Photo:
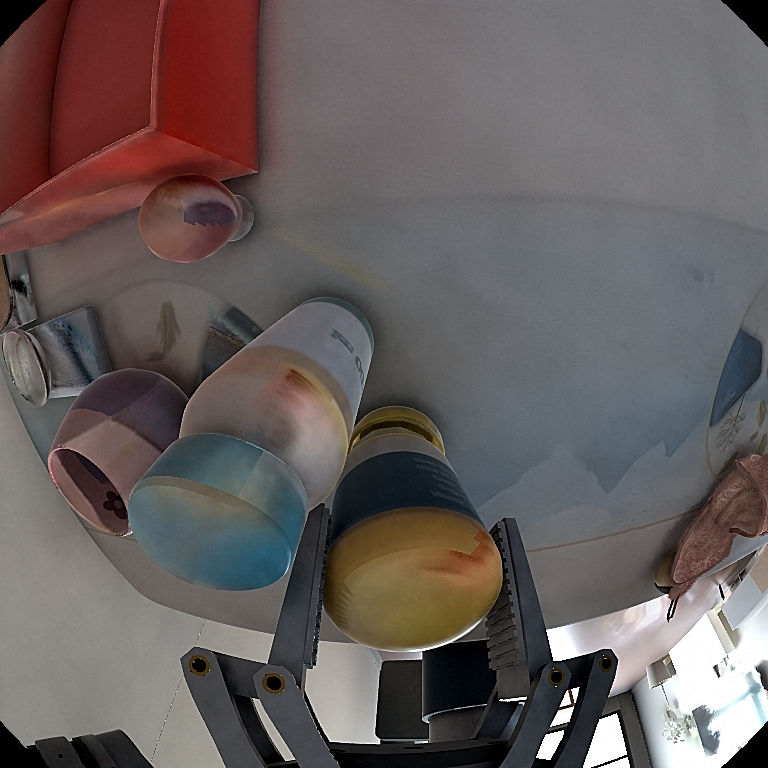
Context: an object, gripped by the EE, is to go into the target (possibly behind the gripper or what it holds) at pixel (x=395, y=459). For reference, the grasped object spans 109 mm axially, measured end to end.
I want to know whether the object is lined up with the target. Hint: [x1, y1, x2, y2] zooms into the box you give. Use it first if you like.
[210, 360, 560, 710]
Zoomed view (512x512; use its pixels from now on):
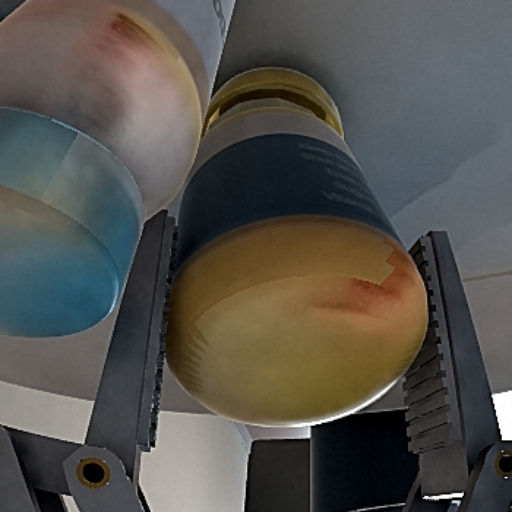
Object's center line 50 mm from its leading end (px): [277, 230]
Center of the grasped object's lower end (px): [266, 161]
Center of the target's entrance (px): [270, 146]
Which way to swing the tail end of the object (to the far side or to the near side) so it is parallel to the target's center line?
Far side
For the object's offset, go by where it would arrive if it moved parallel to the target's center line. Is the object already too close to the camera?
Yes
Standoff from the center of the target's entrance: 12.9 mm
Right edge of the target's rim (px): [337, 148]
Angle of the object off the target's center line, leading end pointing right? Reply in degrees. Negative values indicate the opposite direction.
-6
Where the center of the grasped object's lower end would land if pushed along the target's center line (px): [267, 142]
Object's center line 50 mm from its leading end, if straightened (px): [260, 255]
